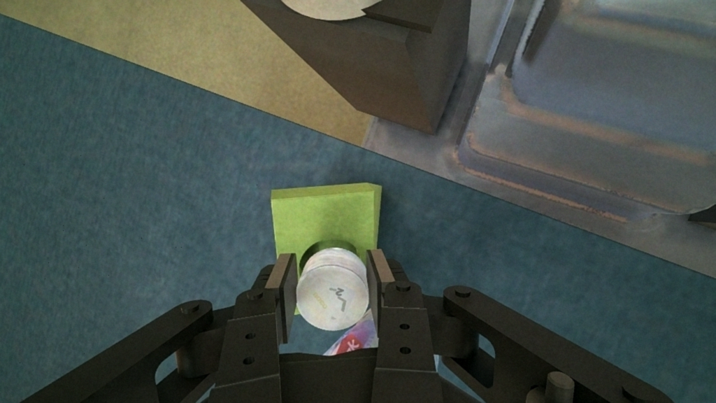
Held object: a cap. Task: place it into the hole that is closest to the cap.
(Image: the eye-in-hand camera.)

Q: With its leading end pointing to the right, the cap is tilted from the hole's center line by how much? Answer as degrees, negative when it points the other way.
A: +11

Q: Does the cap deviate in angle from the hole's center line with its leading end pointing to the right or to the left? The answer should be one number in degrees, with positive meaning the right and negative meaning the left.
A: +11

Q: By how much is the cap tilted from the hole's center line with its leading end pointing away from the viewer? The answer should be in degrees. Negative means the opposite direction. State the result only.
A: +9

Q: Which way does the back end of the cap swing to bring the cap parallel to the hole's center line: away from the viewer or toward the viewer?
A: Away

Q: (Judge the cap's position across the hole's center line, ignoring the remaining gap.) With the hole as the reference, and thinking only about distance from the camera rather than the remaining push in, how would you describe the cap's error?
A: Closer to the camera than the target

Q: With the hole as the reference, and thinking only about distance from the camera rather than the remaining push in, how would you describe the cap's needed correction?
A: Further from the camera
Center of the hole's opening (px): [330, 266]
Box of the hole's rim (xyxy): [299, 238, 361, 293]
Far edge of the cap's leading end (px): [342, 305]
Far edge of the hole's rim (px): [338, 292]
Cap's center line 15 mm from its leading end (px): [333, 292]
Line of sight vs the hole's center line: 31 degrees
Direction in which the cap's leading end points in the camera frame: [0.00, -0.24, 0.97]
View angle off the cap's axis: 27 degrees
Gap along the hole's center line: 0.014 m
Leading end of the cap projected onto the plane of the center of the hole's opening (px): [331, 263]
